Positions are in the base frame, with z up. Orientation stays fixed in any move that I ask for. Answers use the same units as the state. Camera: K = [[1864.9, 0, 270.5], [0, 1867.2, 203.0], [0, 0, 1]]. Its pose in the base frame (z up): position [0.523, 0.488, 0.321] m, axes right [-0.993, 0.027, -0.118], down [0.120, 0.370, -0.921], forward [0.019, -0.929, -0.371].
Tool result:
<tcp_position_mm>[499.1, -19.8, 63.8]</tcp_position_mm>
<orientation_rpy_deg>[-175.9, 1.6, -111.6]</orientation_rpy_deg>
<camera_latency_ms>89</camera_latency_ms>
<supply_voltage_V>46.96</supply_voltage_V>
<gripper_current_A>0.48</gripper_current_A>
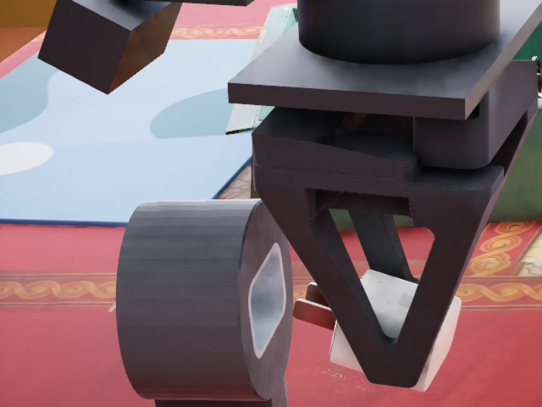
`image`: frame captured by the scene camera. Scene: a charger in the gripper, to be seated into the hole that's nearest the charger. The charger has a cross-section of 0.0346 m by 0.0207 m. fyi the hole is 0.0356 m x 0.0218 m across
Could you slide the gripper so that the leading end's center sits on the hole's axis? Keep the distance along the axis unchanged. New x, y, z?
[499.1, -19.9, 63.6]
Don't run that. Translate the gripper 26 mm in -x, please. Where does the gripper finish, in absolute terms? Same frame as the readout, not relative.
[473.1, -19.8, 63.8]
